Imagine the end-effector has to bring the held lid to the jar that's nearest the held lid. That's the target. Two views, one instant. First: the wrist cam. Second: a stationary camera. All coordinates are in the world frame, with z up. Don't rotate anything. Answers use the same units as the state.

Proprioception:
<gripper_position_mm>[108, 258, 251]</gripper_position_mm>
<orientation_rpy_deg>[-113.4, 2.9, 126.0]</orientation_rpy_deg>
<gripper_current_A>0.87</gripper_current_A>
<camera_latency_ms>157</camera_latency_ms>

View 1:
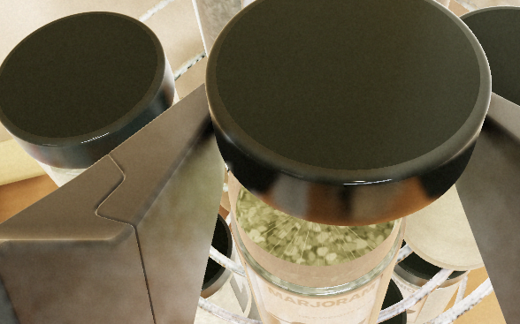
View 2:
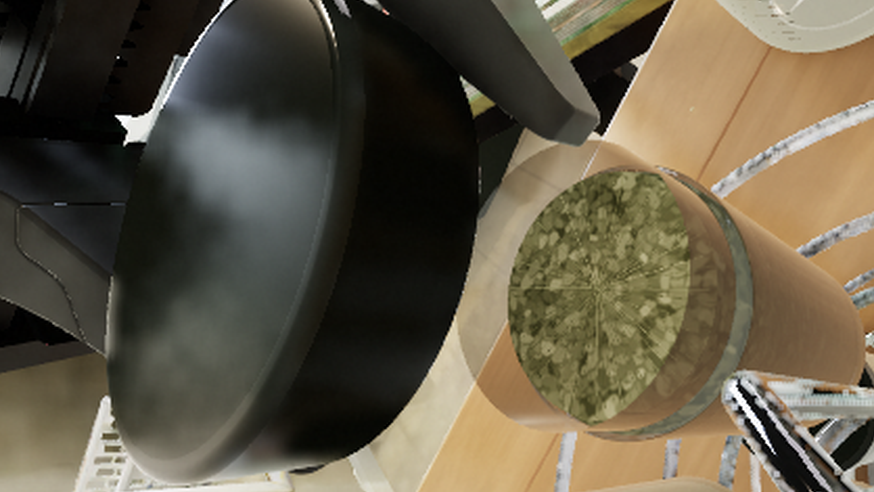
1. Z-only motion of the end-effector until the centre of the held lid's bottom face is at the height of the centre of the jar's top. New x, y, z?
[108, 258, 209]
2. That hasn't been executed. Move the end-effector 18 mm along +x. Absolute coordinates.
[126, 258, 251]
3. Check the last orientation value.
[-113.4, 2.9, 126.0]
